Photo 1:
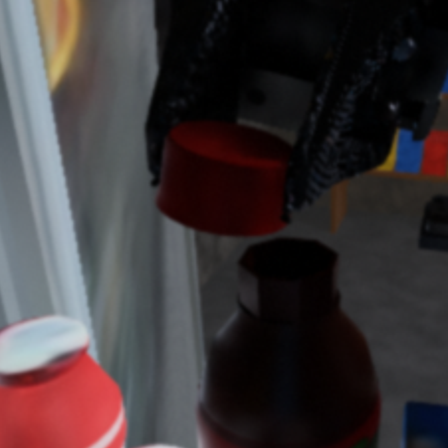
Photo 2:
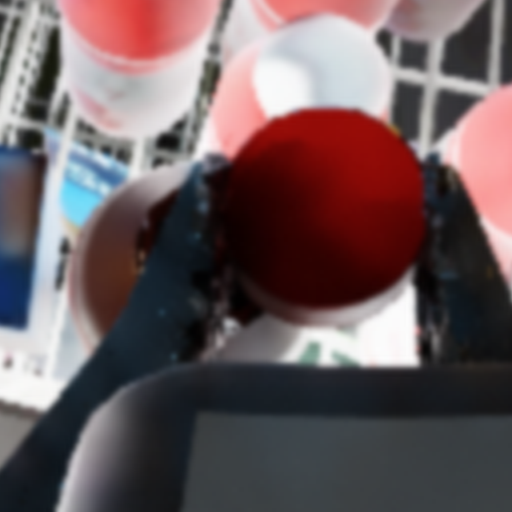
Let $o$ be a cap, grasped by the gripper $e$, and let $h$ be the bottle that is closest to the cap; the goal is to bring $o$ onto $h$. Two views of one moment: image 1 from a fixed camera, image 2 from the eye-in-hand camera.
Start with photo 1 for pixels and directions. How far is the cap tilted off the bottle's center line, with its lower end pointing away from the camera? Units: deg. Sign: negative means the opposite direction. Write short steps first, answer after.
If it were straight, the cap would be seen about 68° from end-on
It's seen about 66° from end-on
Its tail end leans 68 - 66 = 2° toward the camera, so its lower end points away from the camera
=> 2

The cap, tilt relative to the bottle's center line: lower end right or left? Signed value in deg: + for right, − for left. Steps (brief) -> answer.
Lower end at [225, 205]
10 mm back along its center line: [231, 165]
If it were straight, that would be at [222, 164]
The difference has a component of 8.3 px right
At about 4.54 px/mm, that's 8.3 / 4.54 = 1.8 mm
Its tail end leans asin(1.8 / 10) = 10° that way, so its lower end points left
=> -10
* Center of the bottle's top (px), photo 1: [289, 258]
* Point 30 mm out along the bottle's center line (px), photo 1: [288, 139]
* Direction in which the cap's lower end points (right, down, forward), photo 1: [-0.24, 0.88, 0.41]
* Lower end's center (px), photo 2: [324, 227]
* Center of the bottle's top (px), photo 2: [216, 245]
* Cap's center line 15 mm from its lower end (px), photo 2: [326, 205]
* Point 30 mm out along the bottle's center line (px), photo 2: [239, 206]
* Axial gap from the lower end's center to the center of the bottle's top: 13.5 mm
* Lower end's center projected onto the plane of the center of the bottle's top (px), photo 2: [307, 243]
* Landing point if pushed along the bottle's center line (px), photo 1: [228, 257]
